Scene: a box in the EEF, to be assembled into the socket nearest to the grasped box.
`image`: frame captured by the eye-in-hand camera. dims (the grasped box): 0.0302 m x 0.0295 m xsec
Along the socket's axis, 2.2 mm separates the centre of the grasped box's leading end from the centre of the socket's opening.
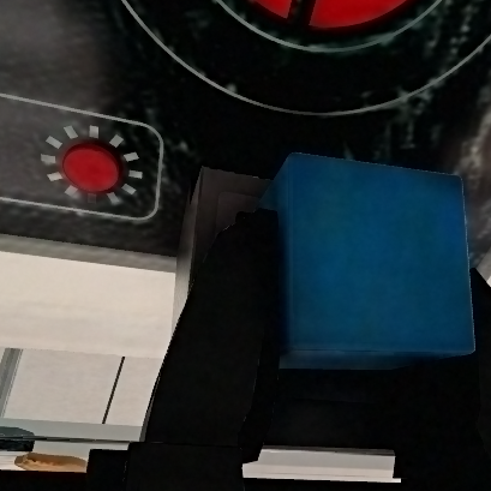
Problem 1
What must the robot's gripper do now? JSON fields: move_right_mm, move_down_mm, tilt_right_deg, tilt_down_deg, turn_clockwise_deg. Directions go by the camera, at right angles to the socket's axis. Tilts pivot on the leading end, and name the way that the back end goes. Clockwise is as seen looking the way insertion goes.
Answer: {"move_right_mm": -1.6, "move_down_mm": 0.5, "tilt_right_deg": 0, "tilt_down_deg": 0, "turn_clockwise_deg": 4}
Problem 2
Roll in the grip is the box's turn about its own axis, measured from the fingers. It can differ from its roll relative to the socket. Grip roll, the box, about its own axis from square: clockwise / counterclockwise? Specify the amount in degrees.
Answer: Counterclockwise, 5 deg
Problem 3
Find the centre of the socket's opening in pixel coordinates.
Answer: (310, 299)
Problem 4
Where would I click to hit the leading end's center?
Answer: (322, 295)
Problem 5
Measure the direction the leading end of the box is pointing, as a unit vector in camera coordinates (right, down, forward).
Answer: [-0.36, 0.20, 0.91]
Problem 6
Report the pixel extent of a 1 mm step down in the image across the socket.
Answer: 4.9
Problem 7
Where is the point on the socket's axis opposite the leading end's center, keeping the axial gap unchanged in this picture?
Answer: (314, 297)
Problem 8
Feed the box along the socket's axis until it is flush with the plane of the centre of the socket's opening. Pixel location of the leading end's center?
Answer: (318, 297)
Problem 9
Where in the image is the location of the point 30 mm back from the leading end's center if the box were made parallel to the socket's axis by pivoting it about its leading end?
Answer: (385, 253)
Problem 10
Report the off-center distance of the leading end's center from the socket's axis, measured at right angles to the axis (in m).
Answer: 0.002 m
